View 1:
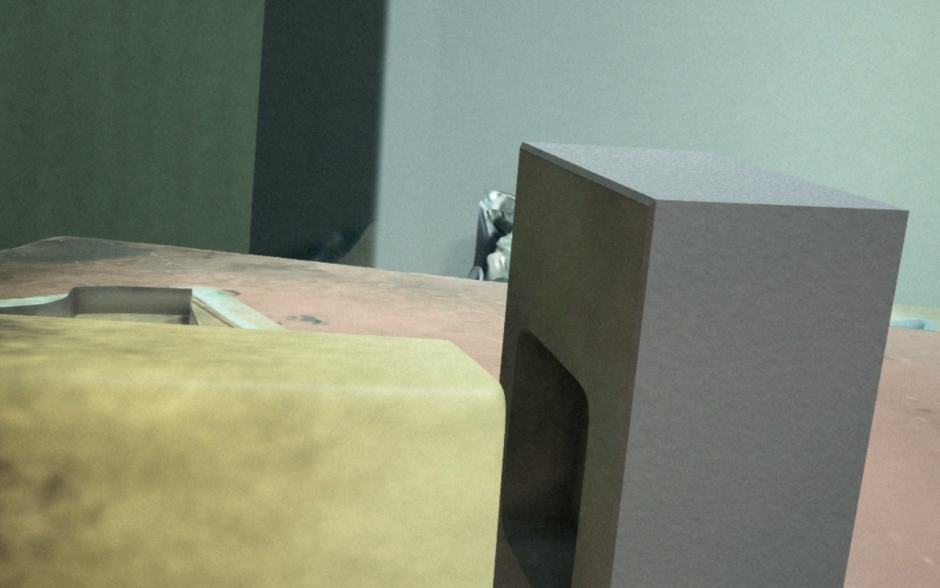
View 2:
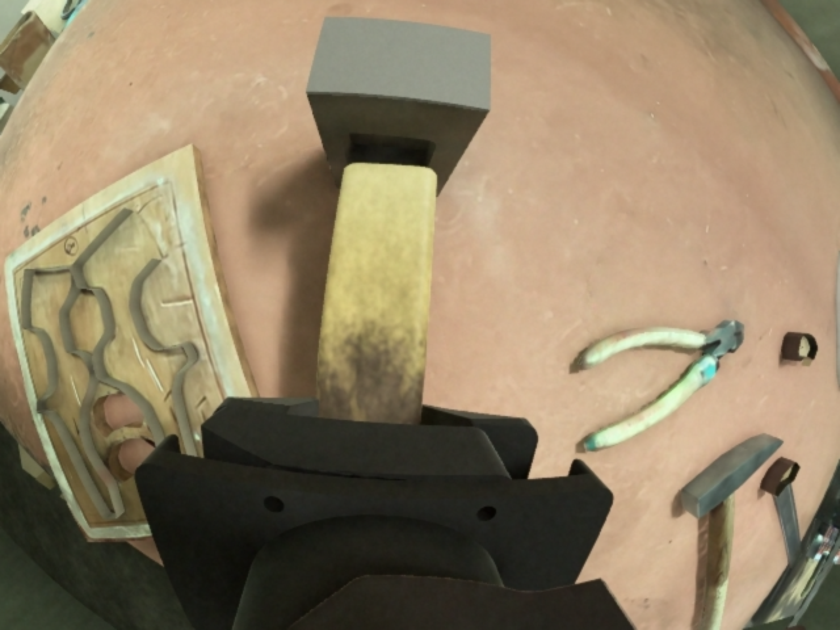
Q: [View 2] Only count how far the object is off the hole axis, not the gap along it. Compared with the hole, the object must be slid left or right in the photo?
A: Left
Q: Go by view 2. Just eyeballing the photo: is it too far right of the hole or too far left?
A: It's too far right.
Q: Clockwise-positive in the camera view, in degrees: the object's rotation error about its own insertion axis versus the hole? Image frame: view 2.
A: -7°
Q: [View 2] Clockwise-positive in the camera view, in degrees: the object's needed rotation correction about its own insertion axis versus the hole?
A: 7°
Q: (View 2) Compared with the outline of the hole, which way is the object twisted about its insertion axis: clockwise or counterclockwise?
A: It's twisted counterclockwise.
